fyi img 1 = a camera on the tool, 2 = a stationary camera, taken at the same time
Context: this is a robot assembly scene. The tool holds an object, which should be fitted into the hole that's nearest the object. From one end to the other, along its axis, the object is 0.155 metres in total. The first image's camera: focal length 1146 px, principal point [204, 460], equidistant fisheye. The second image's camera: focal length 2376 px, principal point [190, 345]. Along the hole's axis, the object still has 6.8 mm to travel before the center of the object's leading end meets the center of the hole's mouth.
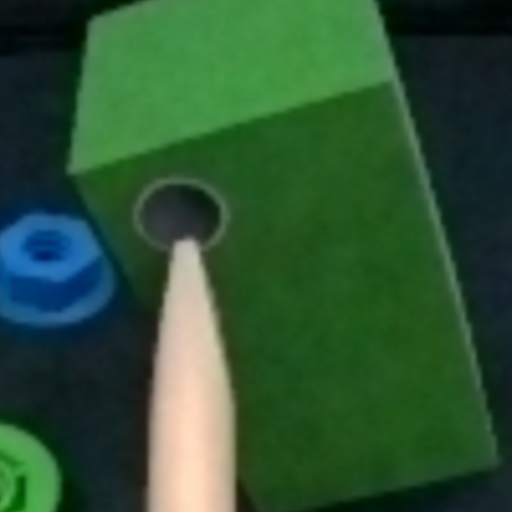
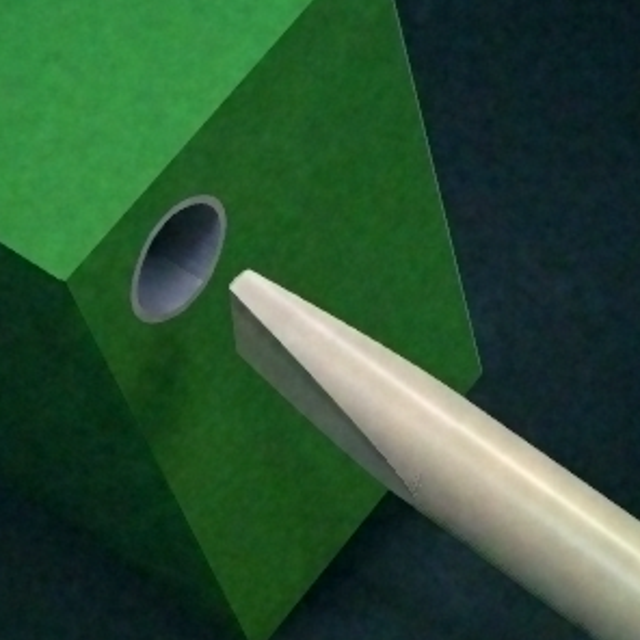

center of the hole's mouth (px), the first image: [180, 216]
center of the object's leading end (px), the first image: [194, 265]
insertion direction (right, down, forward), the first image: [-0.01, -0.78, 0.63]
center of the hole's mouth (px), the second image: [179, 259]
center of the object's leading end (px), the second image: [239, 309]
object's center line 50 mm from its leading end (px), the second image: [612, 577]
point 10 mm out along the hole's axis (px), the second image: [249, 302]
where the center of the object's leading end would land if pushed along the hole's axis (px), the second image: [192, 280]
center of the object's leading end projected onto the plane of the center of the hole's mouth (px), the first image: [194, 238]

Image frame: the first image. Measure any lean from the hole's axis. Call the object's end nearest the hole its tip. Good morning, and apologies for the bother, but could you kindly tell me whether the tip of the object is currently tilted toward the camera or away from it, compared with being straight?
Toward

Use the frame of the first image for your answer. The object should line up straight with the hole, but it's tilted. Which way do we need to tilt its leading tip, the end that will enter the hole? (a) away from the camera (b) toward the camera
a

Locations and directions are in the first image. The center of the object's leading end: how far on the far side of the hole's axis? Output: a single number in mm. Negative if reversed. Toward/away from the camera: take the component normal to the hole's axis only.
4.6

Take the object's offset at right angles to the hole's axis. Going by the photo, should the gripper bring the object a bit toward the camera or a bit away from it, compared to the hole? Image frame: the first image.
A bit toward the camera, 4.6 mm.

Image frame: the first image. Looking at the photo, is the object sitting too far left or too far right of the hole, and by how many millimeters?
Too far right, 2.3 mm

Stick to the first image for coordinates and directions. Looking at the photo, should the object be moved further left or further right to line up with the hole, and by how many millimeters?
Further left, 2.3 mm
